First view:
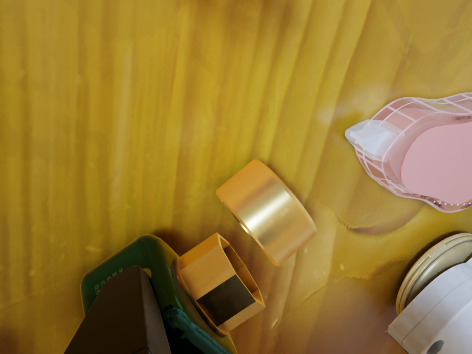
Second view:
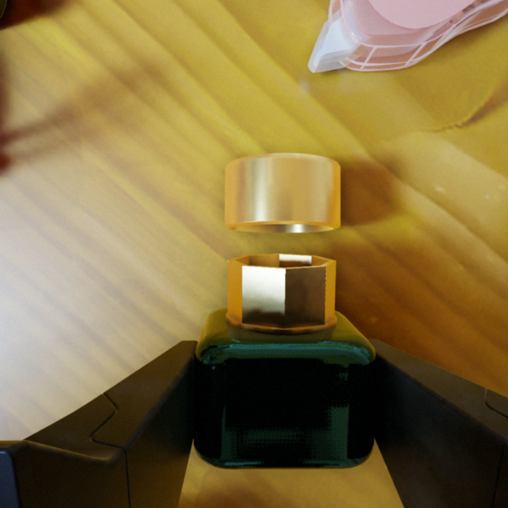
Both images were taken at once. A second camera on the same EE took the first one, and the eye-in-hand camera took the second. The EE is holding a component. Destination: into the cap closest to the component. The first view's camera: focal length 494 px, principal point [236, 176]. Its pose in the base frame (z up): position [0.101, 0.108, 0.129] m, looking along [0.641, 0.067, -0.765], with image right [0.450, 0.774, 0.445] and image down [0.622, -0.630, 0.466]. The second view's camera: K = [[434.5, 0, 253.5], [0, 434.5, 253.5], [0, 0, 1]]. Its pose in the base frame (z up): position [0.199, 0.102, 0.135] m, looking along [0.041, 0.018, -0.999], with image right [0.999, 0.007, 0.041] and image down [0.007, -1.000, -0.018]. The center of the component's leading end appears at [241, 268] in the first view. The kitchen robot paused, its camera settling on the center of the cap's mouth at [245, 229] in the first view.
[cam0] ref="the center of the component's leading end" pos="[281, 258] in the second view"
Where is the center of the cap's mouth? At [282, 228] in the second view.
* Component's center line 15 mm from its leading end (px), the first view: [199, 297]
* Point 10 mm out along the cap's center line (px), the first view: [220, 250]
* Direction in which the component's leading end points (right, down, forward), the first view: [0.82, -0.57, -0.02]
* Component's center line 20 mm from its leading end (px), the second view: [280, 341]
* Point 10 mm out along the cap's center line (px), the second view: [281, 266]
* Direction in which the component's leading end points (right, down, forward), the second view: [0.02, -0.99, -0.10]
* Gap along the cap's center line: 8.1 mm
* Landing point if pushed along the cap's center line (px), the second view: [282, 224]
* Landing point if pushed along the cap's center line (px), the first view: [263, 250]

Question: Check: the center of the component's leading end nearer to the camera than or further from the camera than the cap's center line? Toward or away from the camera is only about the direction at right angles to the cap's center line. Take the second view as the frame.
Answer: Nearer

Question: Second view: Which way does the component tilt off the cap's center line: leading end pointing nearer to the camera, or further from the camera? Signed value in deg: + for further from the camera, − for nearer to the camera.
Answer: -7

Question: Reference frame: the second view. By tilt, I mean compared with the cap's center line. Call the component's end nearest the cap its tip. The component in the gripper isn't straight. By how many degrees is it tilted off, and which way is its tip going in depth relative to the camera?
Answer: 7°, tip toward the camera
